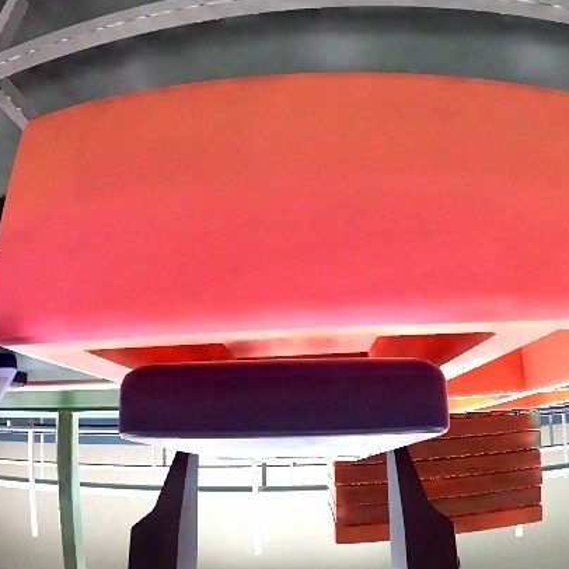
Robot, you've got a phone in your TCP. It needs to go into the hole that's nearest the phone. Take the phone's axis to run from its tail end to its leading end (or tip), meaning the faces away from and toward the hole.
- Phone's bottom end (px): (291, 410)

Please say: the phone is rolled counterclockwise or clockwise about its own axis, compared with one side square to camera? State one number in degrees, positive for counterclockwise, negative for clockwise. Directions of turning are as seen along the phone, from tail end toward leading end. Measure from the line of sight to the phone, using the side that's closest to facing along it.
2
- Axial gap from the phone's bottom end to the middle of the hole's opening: 6 mm
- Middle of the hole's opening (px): (300, 388)
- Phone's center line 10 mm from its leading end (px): (292, 443)
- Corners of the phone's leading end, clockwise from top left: (125, 357), (438, 349), (355, 428), (238, 431)
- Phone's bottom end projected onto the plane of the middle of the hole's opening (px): (291, 389)

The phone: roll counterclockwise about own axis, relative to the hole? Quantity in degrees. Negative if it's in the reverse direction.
-1

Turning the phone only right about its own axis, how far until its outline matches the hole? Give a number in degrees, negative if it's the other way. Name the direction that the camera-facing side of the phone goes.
-1
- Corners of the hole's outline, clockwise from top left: (83, 348), (500, 330), (376, 401), (231, 407)

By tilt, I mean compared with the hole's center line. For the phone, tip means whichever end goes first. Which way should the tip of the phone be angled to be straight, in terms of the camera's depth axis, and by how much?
Toward the camera, 4°

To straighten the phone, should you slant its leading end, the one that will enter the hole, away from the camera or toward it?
toward
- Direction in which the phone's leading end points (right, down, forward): [-0.02, -0.97, 0.25]

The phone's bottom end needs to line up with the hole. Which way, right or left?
Right

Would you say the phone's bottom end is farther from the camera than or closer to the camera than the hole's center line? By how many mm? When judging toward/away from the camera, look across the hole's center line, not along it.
Can't tell exactly from this view: probably between 3 mm closer and 14 mm farther. I'd look again from closer, or from another side.
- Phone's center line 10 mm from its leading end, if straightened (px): (293, 444)
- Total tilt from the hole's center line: 5 degrees
